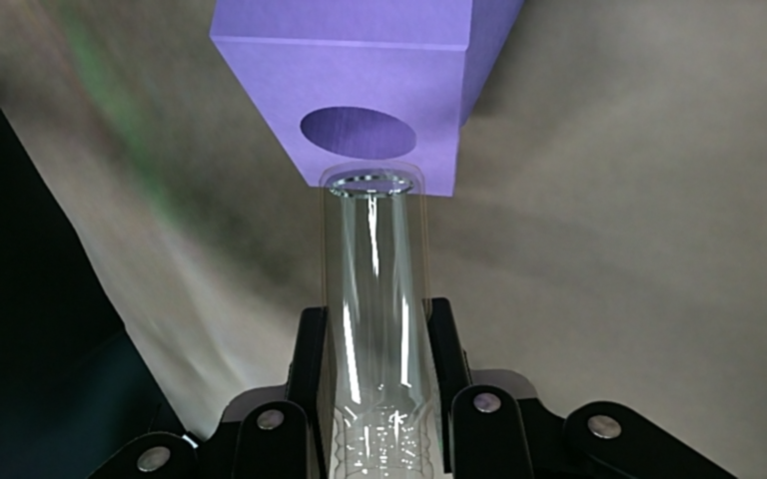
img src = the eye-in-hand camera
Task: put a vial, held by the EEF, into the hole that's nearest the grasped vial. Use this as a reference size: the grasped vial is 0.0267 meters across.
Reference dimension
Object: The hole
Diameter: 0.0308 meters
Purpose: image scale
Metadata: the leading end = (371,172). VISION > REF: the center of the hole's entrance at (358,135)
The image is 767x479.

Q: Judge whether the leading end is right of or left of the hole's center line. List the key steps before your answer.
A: Leading end at (371,172), hole at (358,135)
Gap along the axis ≈ 10.2 mm
Pushed straight in, it lands at (376,135)
Its miss has a component of 16.9 px right
Scale that way ≈ 3.85 px/mm
Offset = 16.9 / 3.85 = 4.4 mm
So: right

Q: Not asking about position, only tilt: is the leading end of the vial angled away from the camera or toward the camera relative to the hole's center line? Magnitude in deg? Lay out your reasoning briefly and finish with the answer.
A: If it were straight, the vial would be seen about 69° from end-on
It's seen about 75° from end-on
Its rear end leans 75 - 69 = 6° away from the camera, so its leading end points toward the camera
So: toward, 6 deg

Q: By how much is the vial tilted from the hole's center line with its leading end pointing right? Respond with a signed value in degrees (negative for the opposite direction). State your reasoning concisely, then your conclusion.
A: Leading end at (371,172)
50 mm back along its center line: (379,373)
If it were straight, that would be at (346,374)
The difference has a component of 34.5 px right
At about 4.24 px/mm, that's 34.5 / 4.24 = 8.1 mm
Its rear end leans asin(8.1 / 50) = 9° that way, so its leading end points left
So: -9

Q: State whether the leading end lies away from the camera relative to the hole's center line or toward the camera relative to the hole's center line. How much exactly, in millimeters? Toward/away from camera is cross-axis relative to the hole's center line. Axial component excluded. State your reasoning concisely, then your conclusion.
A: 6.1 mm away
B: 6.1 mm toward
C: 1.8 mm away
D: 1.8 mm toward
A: Leading end at (371,172), hole at (358,135)
Gap along the axis ≈ 10.2 mm
Pushed straight in, it lands at (376,135)
Its miss has a component of 3.0 px toward the camera
Scale that way ≈ 1.66 px/mm
Offset = 3.0 / 1.66 = 1.8 mm
So: D

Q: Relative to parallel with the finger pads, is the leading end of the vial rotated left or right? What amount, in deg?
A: right, 2 deg

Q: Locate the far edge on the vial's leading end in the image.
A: (368,184)

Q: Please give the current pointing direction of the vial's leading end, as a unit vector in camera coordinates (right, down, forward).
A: [-0.04, -0.99, 0.13]

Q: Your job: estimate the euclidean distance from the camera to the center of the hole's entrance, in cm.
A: 13.9 cm

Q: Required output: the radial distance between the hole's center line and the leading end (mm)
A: 4.8 mm
